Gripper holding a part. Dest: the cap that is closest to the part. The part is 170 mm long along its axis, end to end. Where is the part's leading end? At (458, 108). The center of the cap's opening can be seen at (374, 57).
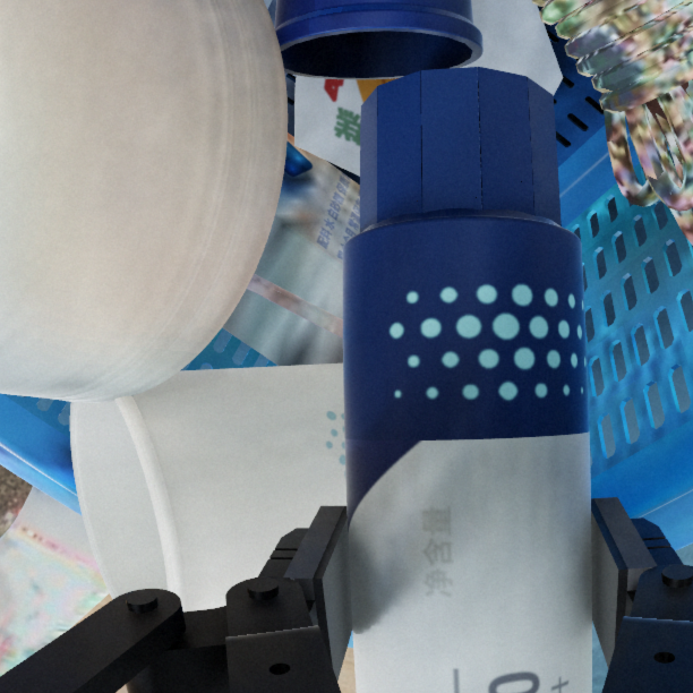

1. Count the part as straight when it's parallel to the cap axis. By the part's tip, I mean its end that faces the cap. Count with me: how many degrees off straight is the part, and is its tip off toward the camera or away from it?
14 degrees, away from the camera.

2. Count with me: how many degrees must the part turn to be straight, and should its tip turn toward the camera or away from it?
14 degrees, toward the camera.

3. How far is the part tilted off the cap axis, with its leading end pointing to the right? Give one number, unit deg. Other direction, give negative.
1

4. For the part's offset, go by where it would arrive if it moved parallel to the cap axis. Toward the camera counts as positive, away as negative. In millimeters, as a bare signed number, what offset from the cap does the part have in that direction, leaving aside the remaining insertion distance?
2
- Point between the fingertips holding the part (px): (470, 554)
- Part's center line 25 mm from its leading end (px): (461, 219)
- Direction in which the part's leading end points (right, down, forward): [-0.03, -1.00, 0.09]
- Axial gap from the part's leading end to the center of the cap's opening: 13 mm
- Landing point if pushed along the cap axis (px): (456, 52)
